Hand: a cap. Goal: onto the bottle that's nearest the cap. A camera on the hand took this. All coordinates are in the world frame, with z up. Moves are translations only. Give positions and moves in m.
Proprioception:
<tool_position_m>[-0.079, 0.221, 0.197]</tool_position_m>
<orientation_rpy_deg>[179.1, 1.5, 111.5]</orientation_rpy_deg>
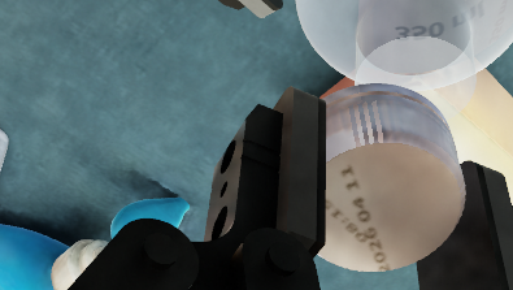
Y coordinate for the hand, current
0.221

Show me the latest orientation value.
[179.1, 1.5, 111.5]
